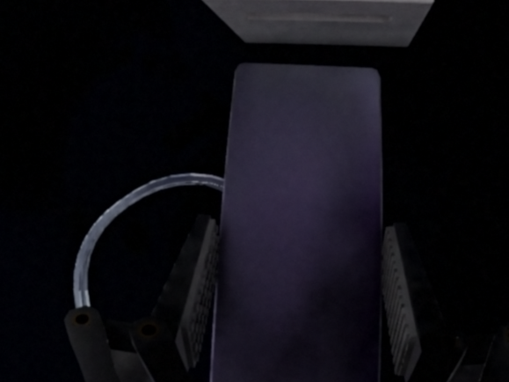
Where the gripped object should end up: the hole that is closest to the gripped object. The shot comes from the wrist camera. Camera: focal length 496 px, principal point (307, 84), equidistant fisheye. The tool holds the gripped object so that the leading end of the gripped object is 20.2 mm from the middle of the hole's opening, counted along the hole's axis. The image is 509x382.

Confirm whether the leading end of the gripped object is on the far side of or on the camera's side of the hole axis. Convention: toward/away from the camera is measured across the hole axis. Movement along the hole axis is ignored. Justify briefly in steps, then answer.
Leading end at (308, 67), hole at (316, 17)
Gap along the axis ≈ 20.2 mm
Pushed straight in, it lands at (309, 23)
Its miss has a component of 6.2 px away from the camera
Scale that way ≈ 0.56 px/mm
Offset = 6.2 / 0.56 = 11.1 mm
=> far side
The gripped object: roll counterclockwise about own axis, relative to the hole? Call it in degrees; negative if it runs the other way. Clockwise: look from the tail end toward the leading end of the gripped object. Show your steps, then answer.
Across its leading end, its midline runs from (239, 64) to (376, 70)
Matched to the hole, that would run from (240, 67) to (377, 67)
So it's rolled about 5° clockwise
=> -5
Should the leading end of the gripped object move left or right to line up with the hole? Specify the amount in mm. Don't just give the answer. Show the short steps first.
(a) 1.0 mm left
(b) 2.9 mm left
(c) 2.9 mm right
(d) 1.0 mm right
Leading end at (308, 67), hole at (316, 17)
Gap along the axis ≈ 20.2 mm
Pushed straight in, it lands at (309, 23)
Its miss has a component of 6.6 px left
Scale that way ≈ 2.3 px/mm
Offset = 6.6 / 2.3 = 2.9 mm
=> c
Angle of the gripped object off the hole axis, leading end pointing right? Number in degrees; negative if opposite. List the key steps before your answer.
Leading end at (308, 67)
50 mm back along its center line: (303, 179)
If it were straight, that would be at (303, 182)
The difference has a component of 0.4 px right
At about 2.4 px/mm, that's 0.4 / 2.4 = 0.2 mm
Its tail end leans asin(0.2 / 50) = 0° that way
=> 0
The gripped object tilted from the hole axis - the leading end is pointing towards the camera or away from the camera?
away
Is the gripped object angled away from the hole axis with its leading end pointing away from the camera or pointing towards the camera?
away
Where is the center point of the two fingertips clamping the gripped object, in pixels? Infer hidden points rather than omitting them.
(301, 238)
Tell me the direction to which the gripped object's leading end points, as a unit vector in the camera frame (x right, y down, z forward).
[0.04, -0.90, 0.43]
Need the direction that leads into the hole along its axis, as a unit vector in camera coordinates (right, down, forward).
[0.04, -0.99, 0.12]
